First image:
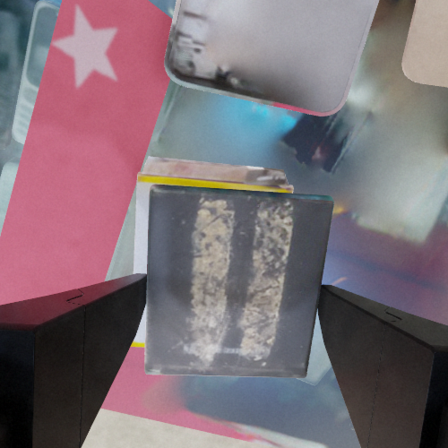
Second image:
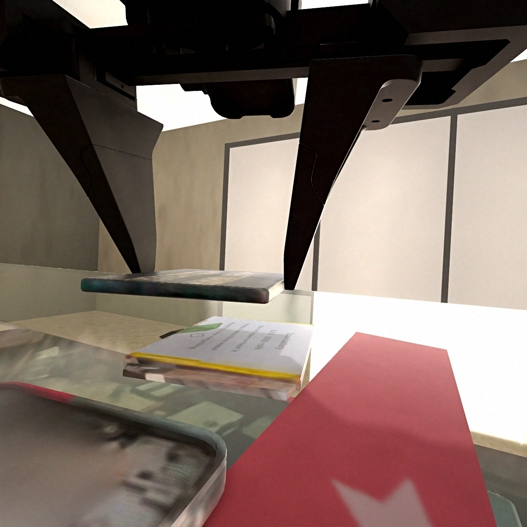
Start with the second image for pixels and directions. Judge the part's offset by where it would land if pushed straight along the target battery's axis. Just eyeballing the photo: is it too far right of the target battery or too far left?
It's too far left.
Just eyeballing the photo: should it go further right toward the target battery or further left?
It should go further right.
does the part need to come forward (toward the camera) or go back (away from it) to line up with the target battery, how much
back, 9.4 mm
